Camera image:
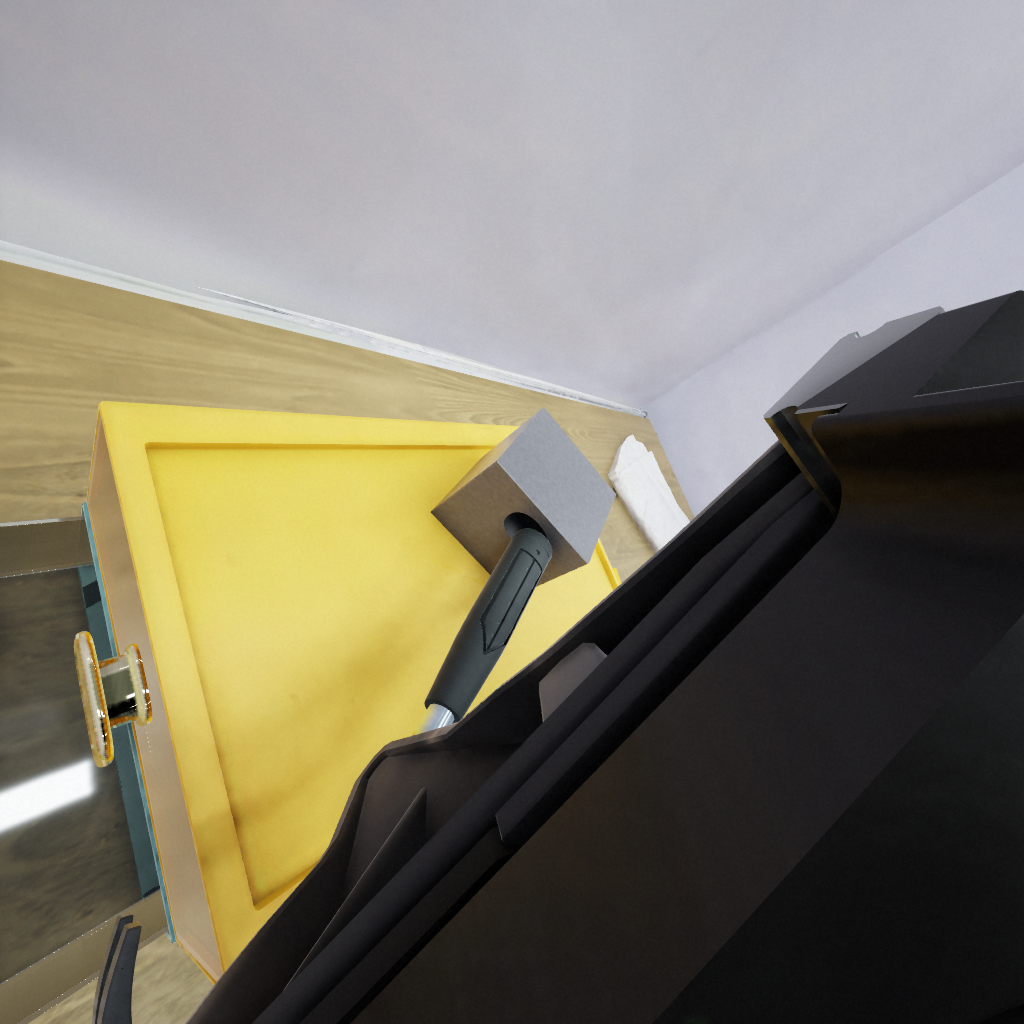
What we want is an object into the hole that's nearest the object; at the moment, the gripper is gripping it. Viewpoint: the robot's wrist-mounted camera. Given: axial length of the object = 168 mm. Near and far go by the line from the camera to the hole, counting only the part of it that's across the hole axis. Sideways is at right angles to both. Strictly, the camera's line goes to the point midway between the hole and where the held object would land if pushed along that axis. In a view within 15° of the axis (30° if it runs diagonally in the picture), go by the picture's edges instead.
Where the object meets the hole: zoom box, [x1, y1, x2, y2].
[460, 480, 630, 650]
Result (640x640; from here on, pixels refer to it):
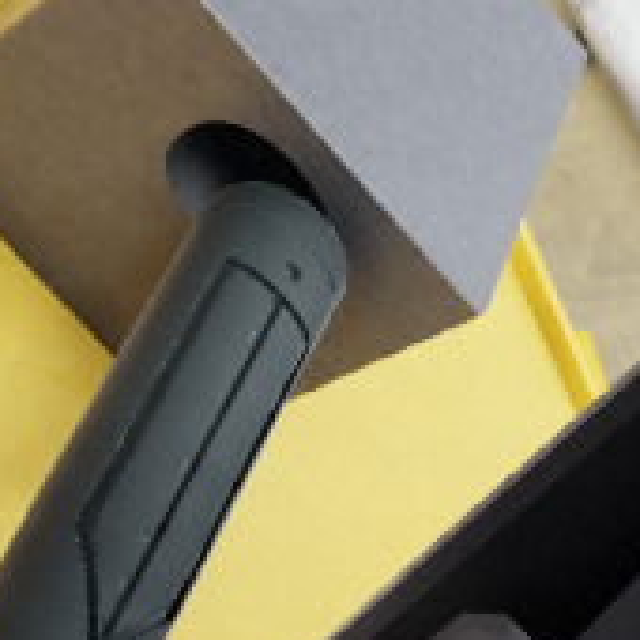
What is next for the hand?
Shift the object 6 mm left and 2 mm toward the camera. Then push it straight in.
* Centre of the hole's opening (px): [246, 197]
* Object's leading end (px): [281, 235]
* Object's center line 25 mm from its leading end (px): [201, 380]
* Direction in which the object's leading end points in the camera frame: [0.37, -0.55, 0.75]
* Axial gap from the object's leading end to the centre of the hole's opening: 1 mm
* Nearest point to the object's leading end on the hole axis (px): [243, 201]
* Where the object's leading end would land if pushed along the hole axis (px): [283, 231]
